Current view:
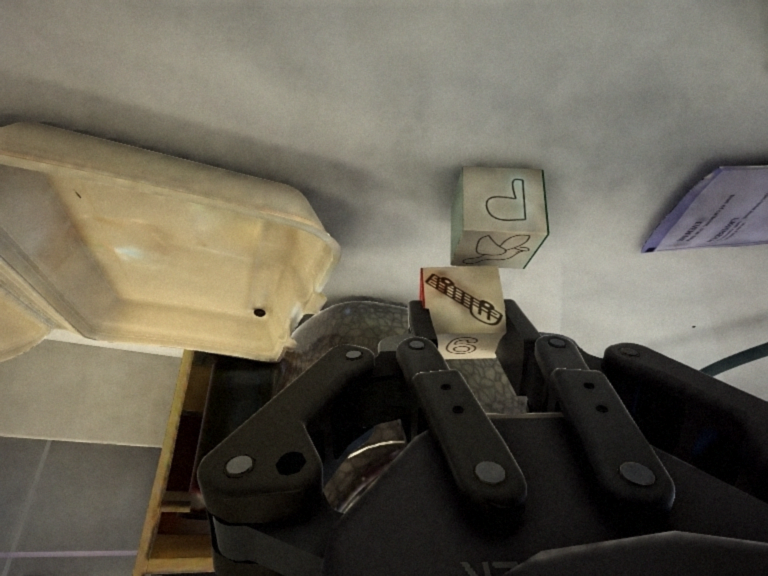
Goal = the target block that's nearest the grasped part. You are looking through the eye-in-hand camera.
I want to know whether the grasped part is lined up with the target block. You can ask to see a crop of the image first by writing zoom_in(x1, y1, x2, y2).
zoom_in(350, 150, 640, 440)
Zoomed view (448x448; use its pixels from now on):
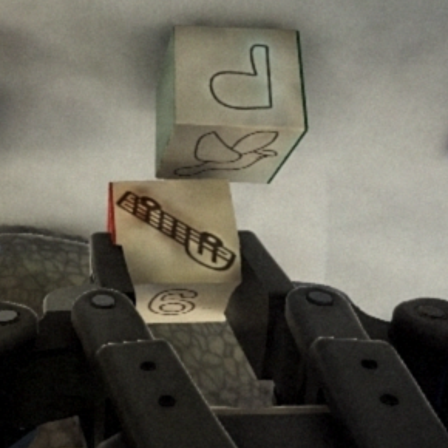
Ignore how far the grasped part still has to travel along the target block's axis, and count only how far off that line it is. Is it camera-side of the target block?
No.
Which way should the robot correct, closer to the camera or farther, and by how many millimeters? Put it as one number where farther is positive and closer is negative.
-16 mm
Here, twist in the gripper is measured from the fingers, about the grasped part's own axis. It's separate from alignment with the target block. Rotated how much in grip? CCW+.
+4°
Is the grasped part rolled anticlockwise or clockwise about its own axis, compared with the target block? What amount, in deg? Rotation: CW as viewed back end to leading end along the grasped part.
4 degrees anticlockwise
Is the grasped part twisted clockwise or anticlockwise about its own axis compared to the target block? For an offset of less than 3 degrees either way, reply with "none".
anticlockwise
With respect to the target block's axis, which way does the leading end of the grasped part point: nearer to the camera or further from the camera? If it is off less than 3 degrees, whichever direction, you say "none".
further
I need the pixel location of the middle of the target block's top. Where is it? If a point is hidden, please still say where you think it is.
[225, 156]
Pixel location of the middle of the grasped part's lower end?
[163, 205]
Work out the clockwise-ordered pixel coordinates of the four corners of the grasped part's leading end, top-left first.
[108, 180], [228, 176], [212, 227], [107, 231]
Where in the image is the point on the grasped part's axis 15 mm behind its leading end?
[168, 255]
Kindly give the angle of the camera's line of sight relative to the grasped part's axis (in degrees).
62
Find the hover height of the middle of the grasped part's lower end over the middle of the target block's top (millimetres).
6
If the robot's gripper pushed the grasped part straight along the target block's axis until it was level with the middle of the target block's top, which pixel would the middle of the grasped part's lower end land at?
[163, 185]
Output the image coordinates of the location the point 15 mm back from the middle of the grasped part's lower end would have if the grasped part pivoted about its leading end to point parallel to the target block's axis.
[164, 257]
